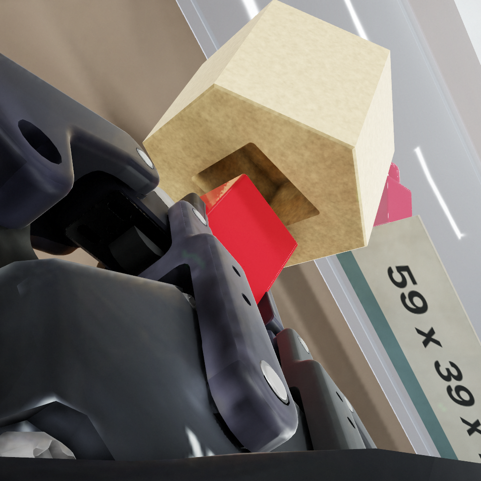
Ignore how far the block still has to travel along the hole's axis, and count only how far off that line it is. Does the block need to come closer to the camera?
Yes.
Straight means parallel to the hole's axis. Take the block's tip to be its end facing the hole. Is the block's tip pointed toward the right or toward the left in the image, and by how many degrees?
Toward the right, 9°
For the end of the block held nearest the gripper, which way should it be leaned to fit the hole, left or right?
right
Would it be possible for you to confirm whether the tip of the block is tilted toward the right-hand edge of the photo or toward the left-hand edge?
It is tilted toward the right-hand edge.
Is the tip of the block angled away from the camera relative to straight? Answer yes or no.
yes
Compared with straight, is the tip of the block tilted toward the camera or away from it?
The tip is tilted 7° away from the camera.
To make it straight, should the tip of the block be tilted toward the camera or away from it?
The tip should be tilted 7° toward the camera.
